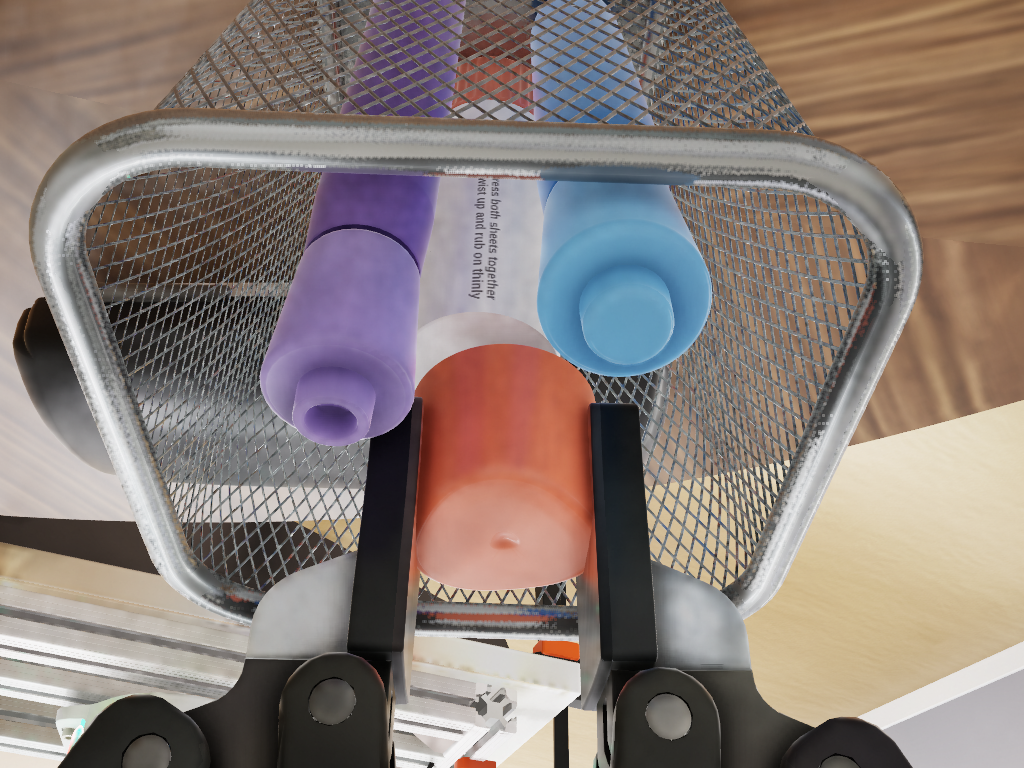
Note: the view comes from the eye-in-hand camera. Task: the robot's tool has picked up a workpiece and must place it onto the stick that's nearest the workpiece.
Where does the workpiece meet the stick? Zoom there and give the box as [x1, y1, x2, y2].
[240, 220, 730, 710]
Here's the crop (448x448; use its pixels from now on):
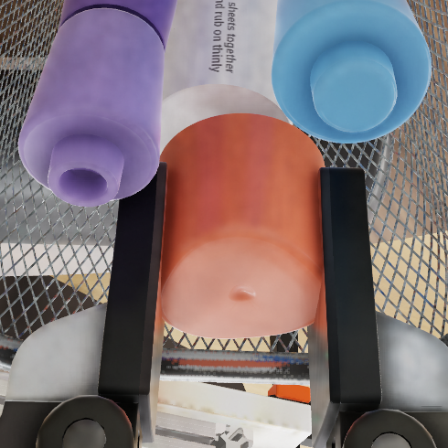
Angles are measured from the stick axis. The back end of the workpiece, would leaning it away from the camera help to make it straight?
Yes
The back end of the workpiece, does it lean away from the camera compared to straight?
No
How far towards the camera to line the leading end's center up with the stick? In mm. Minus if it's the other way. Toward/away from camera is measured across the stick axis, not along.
-2.8
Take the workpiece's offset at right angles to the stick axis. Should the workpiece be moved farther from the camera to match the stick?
Yes
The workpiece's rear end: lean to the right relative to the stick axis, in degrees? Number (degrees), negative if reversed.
1
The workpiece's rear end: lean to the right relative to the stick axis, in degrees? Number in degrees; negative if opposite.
1
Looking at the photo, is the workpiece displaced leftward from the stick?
No
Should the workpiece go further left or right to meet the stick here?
left
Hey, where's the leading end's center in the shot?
[240, 174]
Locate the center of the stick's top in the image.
[218, 139]
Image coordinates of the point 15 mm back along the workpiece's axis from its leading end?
[241, 244]
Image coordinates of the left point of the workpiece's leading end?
[156, 172]
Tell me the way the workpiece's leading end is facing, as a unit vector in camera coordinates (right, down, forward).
[-0.01, -0.70, 0.72]
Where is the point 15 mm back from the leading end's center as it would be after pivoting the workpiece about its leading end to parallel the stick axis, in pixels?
[239, 246]
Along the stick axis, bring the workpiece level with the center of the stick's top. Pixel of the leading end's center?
[242, 128]
